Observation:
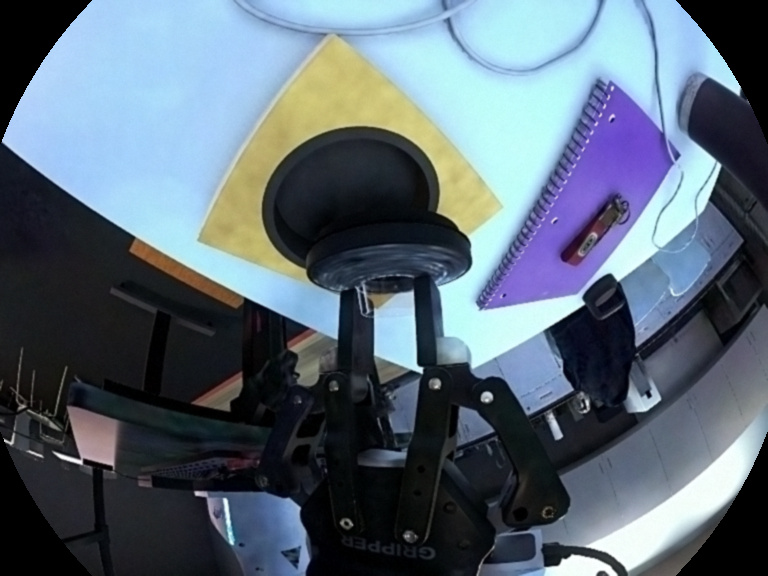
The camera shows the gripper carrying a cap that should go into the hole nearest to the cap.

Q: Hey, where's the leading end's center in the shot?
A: (387, 244)
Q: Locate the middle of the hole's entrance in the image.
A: (354, 213)
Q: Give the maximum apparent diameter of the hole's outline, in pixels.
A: 159
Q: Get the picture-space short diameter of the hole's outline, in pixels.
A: 126
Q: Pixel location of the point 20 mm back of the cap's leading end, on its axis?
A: (390, 284)
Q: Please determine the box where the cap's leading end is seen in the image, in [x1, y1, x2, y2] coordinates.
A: [315, 207, 459, 267]
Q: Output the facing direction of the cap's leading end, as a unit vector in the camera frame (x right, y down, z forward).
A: [-0.06, -0.97, 0.25]
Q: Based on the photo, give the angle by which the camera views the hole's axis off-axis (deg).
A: 37
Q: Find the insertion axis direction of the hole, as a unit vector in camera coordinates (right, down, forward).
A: [-0.25, -0.76, 0.60]
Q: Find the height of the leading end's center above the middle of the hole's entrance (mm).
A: 16
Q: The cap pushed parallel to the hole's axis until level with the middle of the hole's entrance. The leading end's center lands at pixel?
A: (380, 224)
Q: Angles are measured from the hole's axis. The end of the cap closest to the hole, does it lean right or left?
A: It leans right.
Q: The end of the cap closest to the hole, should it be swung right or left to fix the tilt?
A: It should be swung left.
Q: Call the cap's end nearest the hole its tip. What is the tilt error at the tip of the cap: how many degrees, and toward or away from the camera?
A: 21° toward the camera
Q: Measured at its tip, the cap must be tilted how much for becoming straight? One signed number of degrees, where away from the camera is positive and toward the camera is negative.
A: +21°
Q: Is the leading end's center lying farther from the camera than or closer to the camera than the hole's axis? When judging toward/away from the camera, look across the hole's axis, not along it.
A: farther
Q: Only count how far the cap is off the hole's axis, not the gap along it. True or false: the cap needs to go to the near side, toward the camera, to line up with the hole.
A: True
